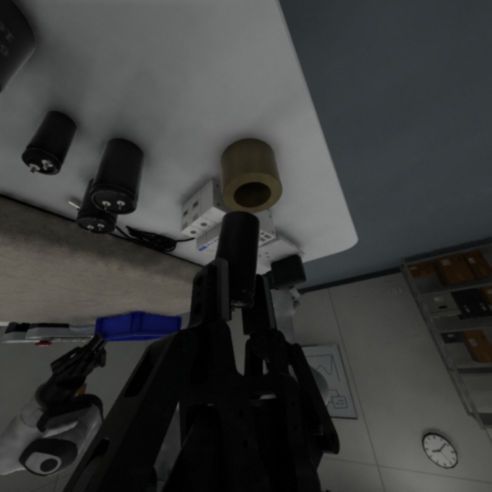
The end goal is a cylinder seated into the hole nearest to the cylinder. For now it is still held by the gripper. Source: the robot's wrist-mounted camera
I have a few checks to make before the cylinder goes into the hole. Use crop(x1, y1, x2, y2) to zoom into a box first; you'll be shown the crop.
crop(130, 100, 330, 300)
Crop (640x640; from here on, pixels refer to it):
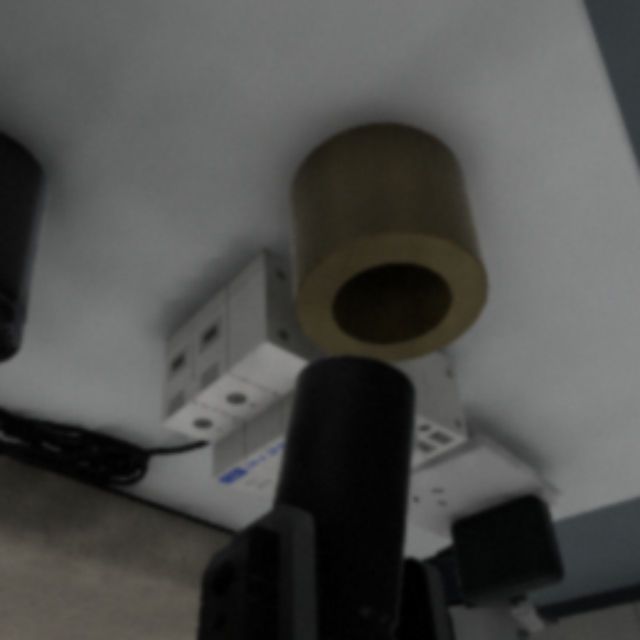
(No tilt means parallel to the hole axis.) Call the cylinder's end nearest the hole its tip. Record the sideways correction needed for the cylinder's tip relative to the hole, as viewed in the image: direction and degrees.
Left, 11°
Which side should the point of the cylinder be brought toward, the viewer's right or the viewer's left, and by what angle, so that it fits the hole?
The viewer's left, 11°
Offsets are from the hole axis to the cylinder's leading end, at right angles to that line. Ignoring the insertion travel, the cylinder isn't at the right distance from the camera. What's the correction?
Move it farther from the camera.
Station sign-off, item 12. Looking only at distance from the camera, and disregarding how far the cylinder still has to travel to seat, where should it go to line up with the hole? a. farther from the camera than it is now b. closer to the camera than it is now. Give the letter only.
a
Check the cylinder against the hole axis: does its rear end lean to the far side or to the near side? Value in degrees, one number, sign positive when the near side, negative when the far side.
-1
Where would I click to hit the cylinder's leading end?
(356, 388)
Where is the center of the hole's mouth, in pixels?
(392, 306)
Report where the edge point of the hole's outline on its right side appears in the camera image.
(452, 299)
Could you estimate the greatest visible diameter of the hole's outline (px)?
121 px
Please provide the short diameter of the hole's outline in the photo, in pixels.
80 px
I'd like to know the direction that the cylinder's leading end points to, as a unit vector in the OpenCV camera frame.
[0.10, -0.90, 0.42]
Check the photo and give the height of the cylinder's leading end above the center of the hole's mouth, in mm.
30.2 mm
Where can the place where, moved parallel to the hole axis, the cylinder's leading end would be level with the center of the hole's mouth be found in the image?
(346, 293)
